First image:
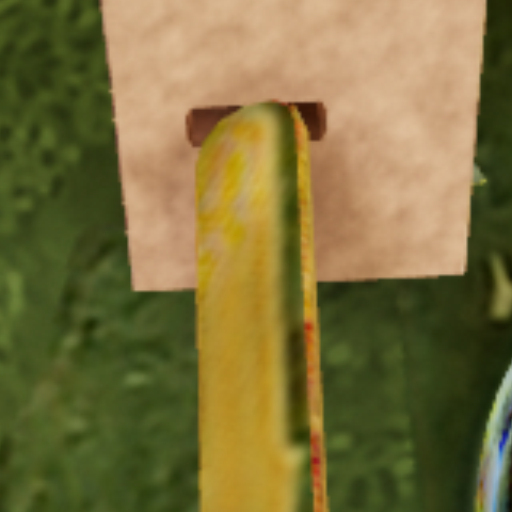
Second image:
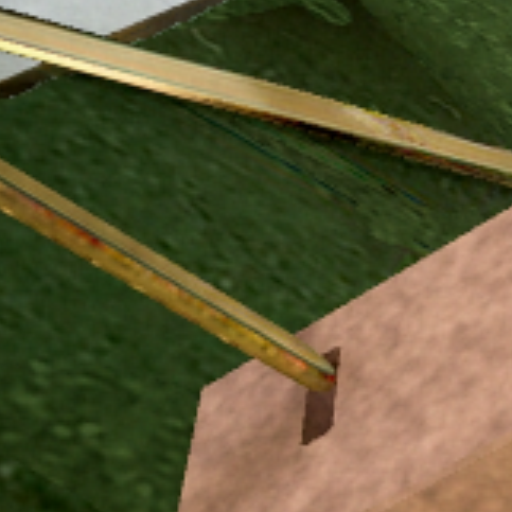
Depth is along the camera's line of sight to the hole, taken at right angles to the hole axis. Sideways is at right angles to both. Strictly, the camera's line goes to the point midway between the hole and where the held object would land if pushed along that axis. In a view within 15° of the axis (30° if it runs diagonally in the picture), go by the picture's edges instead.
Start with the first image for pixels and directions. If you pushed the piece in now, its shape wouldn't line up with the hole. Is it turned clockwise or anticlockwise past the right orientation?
It's turned anticlockwise past it.
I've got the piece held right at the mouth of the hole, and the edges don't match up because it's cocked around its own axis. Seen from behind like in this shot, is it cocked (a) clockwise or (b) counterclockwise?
b
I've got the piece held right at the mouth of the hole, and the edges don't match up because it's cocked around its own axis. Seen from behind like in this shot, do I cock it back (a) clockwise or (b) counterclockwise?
a
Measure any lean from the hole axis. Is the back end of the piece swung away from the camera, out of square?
Yes
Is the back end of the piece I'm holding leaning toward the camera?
No.
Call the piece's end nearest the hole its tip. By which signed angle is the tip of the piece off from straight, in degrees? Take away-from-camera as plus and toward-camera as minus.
-13.1°
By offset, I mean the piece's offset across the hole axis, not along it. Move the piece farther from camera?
Yes
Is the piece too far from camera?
No
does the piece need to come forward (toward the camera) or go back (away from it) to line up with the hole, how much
back, 1.5 mm
